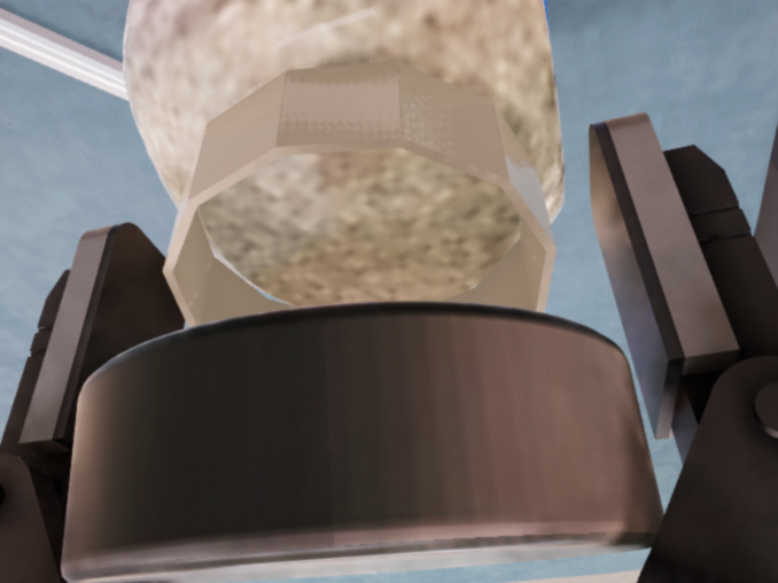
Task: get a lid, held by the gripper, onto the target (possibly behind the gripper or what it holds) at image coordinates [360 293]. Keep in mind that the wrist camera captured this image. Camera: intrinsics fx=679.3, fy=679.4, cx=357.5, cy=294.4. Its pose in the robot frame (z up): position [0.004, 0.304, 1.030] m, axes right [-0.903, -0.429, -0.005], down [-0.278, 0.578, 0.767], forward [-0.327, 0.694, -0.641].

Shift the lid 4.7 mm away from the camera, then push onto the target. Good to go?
Not yet. Swing the lid's back end 4° left and 17° toward the camera, pivoting on its leading end. Then make that move, and push it straight on.

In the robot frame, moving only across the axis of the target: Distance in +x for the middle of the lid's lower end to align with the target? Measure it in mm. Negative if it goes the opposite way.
-2.4

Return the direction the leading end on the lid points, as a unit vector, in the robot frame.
[0.18, -0.23, -0.96]

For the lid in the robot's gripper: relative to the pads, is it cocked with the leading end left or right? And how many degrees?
0°

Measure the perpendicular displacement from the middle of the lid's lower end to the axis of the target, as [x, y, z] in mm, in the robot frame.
[-2.4, 4.0, 0.0]

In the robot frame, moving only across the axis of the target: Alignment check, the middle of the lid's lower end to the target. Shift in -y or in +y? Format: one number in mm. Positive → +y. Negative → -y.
4.0
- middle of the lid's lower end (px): (356, 396)
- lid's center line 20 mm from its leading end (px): (366, 565)
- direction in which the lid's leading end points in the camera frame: [-0.06, -0.92, 0.39]
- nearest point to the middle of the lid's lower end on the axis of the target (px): (359, 415)
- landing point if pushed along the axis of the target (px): (356, 273)
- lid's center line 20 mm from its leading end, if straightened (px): (354, 556)
